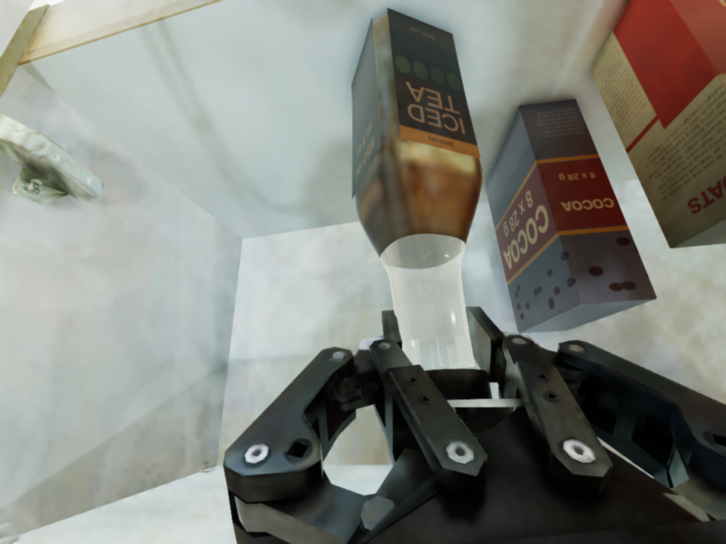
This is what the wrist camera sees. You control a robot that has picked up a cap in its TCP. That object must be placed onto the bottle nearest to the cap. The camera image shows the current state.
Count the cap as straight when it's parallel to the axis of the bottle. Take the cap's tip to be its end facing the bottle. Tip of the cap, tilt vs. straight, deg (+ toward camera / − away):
-4.2°

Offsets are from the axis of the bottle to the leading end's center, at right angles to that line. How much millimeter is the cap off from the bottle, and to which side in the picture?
2 mm to the right

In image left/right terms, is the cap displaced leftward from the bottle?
No
